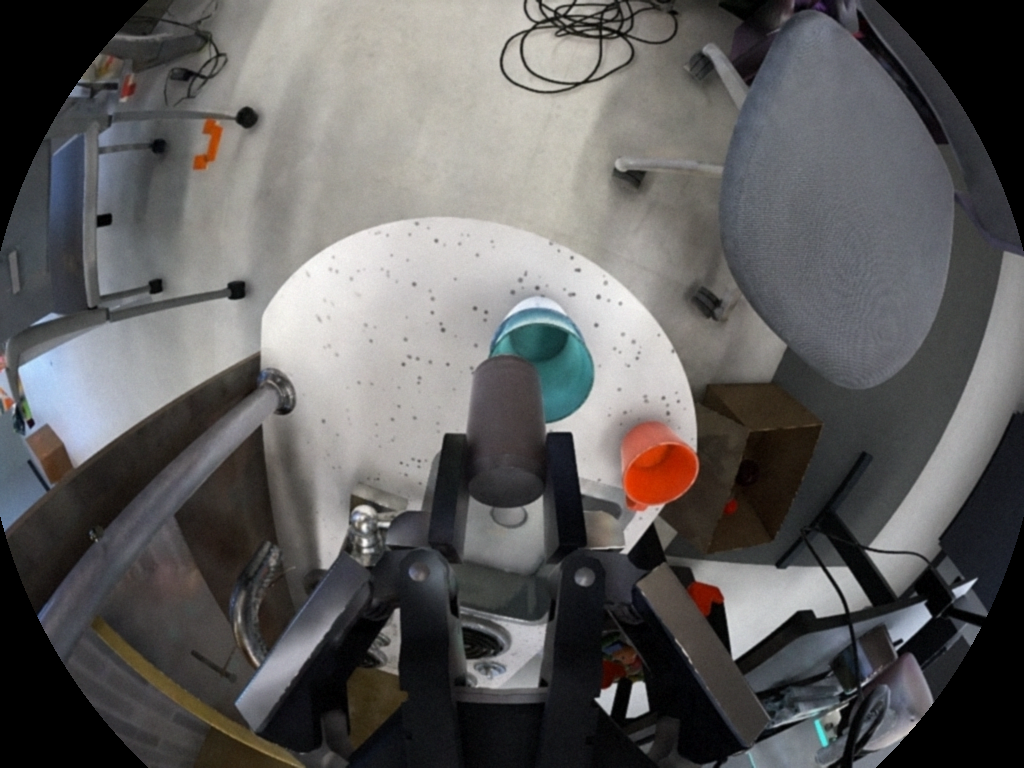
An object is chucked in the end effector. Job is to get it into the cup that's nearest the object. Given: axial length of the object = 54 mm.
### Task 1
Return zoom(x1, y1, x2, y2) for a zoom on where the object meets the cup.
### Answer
zoom(420, 270, 680, 530)
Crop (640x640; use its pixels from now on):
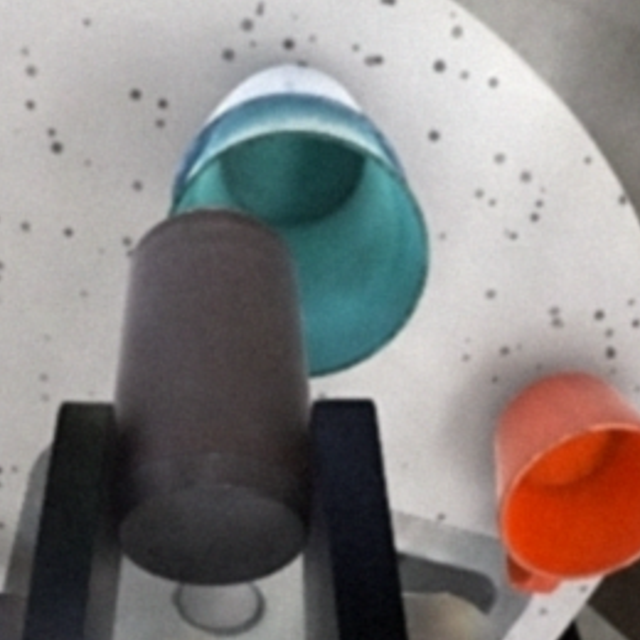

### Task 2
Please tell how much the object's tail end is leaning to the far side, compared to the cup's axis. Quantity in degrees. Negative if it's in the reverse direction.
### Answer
+16.9

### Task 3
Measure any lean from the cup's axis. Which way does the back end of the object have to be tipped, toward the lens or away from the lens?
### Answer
Toward the lens

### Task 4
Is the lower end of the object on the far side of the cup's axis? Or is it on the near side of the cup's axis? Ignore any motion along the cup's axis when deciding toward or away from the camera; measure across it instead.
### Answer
near side

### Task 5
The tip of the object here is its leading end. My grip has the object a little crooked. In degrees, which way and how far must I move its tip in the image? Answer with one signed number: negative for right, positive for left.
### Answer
-4.9°

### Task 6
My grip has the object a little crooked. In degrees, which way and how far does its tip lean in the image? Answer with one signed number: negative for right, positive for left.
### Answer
4.9°
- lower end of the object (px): (212, 262)
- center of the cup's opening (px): (295, 260)
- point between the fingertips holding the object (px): (213, 444)
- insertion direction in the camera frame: [0.06, -0.40, 0.91]
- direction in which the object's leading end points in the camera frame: [-0.01, -0.66, 0.75]
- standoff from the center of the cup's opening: 9.5 mm
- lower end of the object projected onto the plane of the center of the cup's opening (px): (216, 241)
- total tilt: 17.6°
